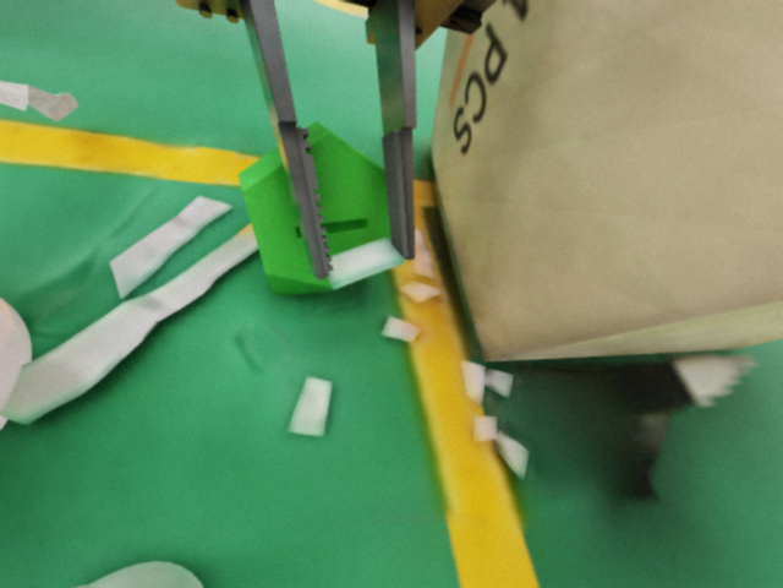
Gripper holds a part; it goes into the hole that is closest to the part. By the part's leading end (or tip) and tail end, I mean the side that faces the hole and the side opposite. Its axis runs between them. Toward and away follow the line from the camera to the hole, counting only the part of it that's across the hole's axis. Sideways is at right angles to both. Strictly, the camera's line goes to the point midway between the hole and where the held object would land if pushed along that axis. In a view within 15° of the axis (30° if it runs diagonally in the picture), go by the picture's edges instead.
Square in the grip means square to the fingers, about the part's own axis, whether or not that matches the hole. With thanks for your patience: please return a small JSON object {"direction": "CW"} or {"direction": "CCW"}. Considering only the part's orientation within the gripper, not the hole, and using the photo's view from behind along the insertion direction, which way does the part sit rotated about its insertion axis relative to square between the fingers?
{"direction": "CCW"}

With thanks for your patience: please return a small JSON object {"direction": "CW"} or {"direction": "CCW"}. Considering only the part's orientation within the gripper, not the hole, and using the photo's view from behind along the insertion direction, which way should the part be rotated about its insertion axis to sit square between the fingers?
{"direction": "CW"}

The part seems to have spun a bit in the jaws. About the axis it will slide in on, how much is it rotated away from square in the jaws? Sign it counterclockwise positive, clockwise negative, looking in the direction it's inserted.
9°

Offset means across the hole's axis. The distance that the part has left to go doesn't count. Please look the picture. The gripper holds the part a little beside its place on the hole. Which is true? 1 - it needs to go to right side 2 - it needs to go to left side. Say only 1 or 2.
2

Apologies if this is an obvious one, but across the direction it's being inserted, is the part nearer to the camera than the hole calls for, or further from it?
further

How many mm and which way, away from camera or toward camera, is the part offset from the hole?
3.6 mm away from the camera.

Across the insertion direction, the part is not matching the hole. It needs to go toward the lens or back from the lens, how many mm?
Toward the lens, 3.6 mm.

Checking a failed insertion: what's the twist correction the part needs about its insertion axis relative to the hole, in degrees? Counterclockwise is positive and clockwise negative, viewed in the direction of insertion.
-9°

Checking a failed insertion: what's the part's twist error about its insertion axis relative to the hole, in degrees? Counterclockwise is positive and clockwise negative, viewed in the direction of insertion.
9°
